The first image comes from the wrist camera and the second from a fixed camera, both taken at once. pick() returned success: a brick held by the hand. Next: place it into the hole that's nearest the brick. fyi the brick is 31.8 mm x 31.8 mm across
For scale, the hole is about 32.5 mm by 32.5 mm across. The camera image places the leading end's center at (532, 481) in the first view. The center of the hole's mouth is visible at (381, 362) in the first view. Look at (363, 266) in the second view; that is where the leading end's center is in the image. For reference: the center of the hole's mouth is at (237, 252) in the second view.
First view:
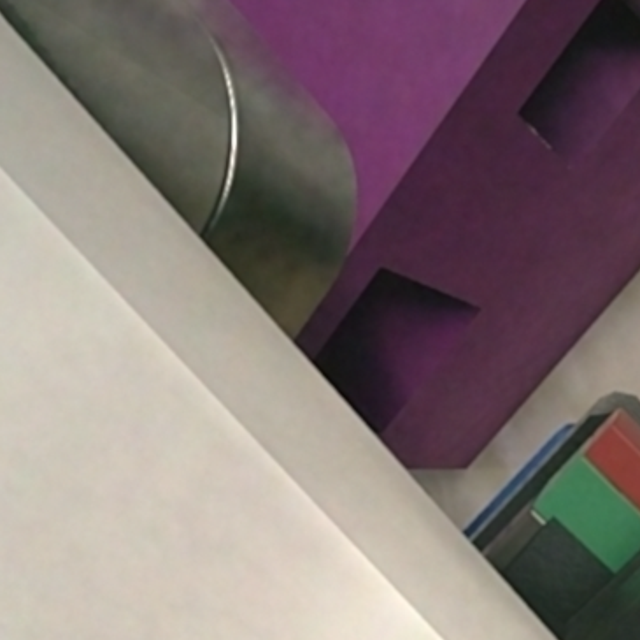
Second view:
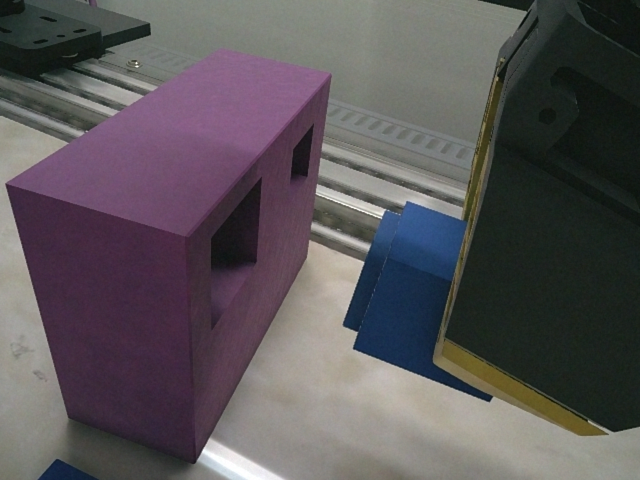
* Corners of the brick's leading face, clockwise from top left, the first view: (566, 420), (604, 425), (505, 528), (448, 544)
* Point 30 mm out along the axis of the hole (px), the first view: (492, 488)
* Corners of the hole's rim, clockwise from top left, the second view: (262, 175), (256, 262), (211, 331), (211, 238)
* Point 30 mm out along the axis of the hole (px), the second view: (339, 282)
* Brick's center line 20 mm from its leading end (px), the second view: (432, 292)
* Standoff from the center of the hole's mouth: 35.0 mm
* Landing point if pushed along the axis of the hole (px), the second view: (247, 233)
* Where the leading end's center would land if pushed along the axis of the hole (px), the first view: (398, 330)
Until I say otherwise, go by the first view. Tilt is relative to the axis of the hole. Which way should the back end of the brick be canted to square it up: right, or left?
It should be canted left.
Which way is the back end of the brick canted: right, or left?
It's canted right.
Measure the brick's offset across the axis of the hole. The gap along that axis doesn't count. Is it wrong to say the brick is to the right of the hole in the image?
No
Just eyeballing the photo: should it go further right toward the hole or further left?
It should go further left.
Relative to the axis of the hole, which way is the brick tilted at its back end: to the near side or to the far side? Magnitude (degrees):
Far side, 5 degrees
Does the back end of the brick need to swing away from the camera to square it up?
No
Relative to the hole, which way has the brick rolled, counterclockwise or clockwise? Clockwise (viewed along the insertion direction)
Clockwise
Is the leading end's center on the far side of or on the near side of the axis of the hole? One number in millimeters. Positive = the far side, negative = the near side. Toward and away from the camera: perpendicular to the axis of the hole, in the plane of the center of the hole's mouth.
-4.2
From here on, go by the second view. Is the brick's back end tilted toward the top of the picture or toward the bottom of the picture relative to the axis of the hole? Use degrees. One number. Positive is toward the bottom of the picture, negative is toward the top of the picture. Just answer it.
4
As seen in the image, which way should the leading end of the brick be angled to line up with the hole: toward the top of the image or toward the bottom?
bottom
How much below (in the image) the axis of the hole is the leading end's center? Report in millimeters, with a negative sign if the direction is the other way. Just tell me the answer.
-6.0
